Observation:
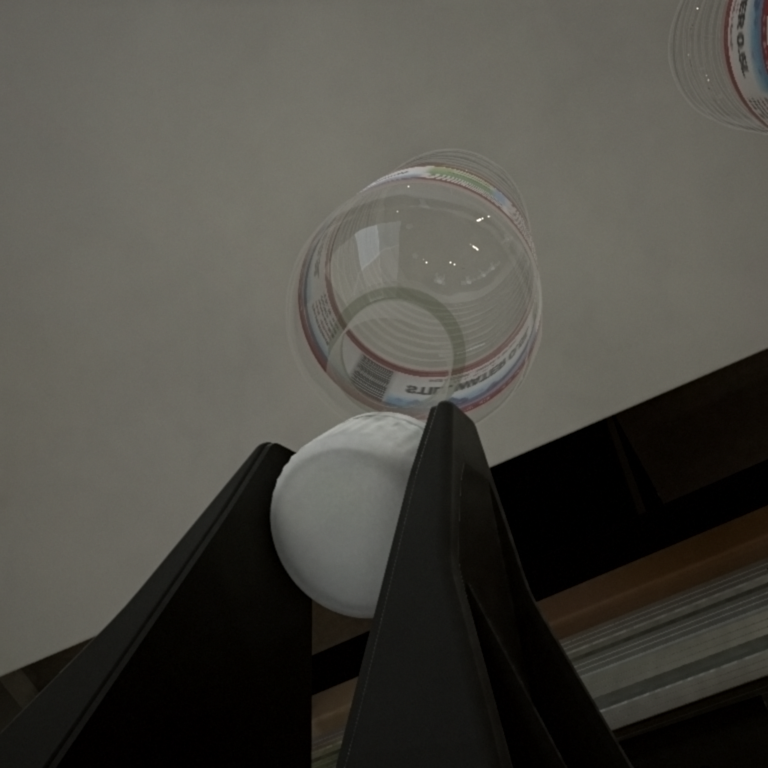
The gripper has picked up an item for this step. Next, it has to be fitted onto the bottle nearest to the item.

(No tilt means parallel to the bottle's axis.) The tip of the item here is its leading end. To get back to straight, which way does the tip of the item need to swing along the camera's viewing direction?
Toward the camera

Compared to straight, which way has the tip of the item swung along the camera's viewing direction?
Away from the camera

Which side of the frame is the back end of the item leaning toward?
Left

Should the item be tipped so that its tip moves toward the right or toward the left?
Its tip should move toward the left.

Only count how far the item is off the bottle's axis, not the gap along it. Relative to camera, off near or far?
Far

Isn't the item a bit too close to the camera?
No

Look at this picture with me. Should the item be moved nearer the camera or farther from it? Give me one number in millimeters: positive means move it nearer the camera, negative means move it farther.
+6.6 mm

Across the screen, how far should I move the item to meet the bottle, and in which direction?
6.8 mm to the left
